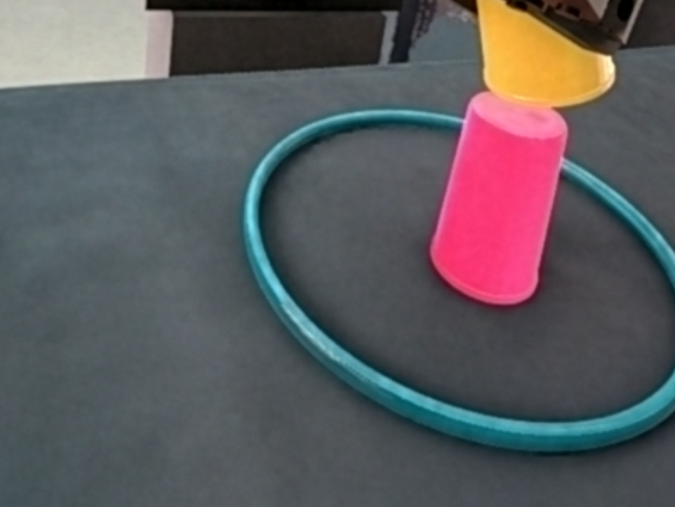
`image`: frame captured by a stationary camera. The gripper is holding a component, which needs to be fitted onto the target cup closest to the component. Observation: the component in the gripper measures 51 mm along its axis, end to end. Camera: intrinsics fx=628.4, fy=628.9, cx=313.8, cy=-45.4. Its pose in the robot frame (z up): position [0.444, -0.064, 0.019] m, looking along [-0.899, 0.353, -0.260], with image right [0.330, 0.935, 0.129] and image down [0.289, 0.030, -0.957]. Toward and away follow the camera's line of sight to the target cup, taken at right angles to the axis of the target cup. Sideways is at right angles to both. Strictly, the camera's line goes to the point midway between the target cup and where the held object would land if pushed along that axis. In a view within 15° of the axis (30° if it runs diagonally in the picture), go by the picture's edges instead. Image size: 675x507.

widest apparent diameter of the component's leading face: 130 px
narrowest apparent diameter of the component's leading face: 61 px
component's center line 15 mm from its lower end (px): (542,29)
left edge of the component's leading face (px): (485,71)
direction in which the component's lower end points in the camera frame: [0.20, 0.94, 0.28]
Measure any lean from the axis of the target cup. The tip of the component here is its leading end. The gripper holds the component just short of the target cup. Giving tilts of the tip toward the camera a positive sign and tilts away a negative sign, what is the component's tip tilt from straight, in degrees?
-9.4°
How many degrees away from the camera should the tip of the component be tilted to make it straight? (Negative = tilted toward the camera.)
-9.4°
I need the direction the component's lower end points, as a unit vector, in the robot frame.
[0.08, 0.31, -0.95]
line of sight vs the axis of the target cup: 65.0°
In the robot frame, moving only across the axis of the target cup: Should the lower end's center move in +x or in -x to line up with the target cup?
+x
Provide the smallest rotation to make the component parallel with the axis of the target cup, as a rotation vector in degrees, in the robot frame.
[-18, 5, 0]
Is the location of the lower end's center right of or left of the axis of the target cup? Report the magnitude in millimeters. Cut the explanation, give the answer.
right, 5 mm
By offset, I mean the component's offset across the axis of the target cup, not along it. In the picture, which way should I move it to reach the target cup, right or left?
left
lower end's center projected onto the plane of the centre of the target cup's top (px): (540,102)
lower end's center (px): (547,73)
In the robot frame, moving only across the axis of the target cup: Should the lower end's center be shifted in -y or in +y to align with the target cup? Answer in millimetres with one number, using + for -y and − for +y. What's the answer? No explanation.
+11
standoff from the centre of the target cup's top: 10 mm
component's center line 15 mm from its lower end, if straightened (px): (558,28)
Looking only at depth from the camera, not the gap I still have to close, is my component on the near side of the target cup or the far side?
It's on the far side.
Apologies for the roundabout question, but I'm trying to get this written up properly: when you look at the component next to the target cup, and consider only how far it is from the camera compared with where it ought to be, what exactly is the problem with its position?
It's too far from the camera
